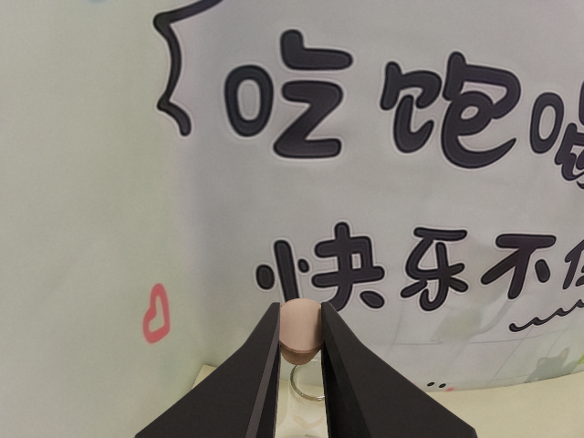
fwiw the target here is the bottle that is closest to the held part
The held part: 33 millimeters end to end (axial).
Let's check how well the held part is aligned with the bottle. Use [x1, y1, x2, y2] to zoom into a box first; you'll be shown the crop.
[240, 288, 390, 438]
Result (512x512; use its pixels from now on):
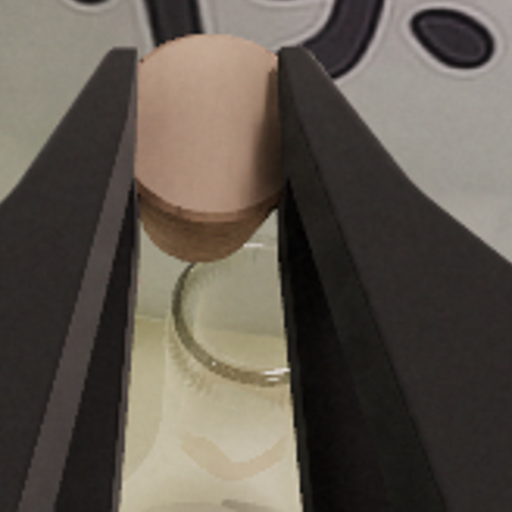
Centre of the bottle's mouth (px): (264, 302)
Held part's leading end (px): (199, 207)
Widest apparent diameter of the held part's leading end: 122 px
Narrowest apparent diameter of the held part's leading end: 112 px
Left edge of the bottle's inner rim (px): (191, 293)
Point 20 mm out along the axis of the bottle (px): (278, 231)
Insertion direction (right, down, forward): [-0.03, 0.88, 0.48]
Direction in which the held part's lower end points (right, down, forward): [-0.03, 0.68, 0.74]
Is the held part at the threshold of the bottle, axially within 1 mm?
No
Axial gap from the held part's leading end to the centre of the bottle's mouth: 19 mm
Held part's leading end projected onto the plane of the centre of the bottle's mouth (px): (193, 276)
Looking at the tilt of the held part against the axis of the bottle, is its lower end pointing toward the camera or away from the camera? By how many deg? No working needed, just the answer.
19° away
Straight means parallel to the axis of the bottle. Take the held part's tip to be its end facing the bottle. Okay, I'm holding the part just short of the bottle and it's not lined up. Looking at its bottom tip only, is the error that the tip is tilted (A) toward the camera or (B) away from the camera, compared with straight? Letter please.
B
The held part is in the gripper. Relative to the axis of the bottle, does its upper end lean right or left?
Right
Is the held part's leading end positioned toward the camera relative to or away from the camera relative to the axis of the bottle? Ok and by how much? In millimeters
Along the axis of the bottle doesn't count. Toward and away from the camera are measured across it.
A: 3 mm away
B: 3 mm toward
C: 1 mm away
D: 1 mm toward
A
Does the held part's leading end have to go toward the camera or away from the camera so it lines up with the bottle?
Toward
